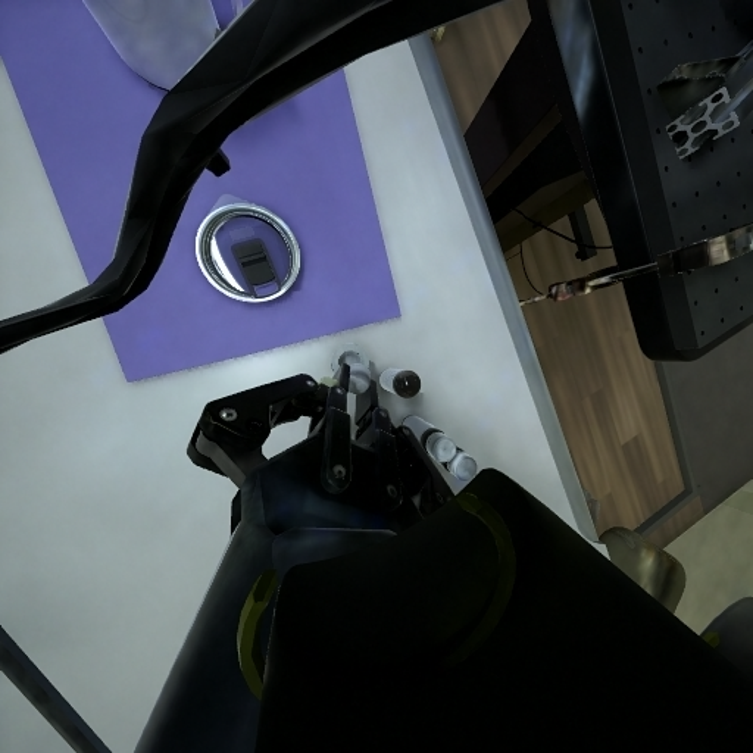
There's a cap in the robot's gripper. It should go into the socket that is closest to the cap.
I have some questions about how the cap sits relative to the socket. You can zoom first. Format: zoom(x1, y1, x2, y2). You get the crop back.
zoom(280, 300, 430, 450)
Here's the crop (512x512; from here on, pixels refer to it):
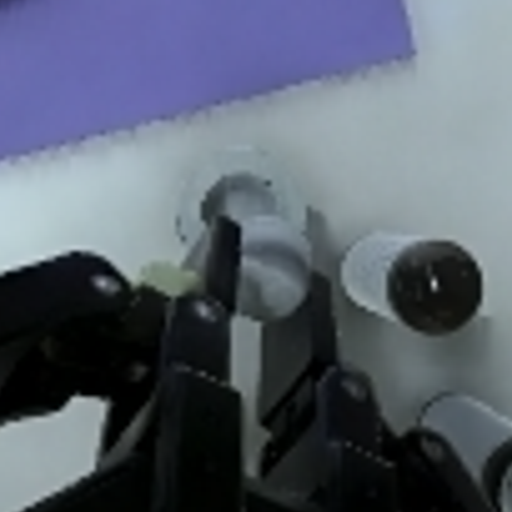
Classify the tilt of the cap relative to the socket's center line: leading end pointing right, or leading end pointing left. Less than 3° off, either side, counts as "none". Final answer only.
right
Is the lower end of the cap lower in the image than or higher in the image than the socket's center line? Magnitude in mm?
lower, 10.0 mm
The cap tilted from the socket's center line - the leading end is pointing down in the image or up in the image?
up
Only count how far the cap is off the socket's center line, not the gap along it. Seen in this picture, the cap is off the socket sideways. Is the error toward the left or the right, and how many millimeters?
Toward the right, 2.8 mm
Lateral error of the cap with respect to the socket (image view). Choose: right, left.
Right
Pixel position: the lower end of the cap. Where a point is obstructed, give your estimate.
(266, 254)
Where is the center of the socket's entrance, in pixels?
(243, 212)
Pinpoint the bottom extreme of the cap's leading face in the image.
(267, 291)
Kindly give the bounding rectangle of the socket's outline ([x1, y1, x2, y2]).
[202, 172, 283, 253]
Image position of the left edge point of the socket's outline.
(202, 212)
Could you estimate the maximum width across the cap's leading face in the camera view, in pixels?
89 px
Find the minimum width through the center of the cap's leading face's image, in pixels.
75 px
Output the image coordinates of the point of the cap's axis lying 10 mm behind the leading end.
(265, 277)
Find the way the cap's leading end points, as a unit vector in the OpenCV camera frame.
[-0.04, -0.53, 0.85]
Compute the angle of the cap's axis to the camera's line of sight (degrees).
31°
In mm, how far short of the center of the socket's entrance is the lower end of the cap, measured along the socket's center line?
Unclear from nearly end-on: probably 16 to 38 mm. A look from the side would help.
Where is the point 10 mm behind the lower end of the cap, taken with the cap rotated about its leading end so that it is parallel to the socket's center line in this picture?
(272, 256)
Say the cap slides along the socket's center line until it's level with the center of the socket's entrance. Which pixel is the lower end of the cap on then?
(253, 249)
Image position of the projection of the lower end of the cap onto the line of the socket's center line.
(254, 212)
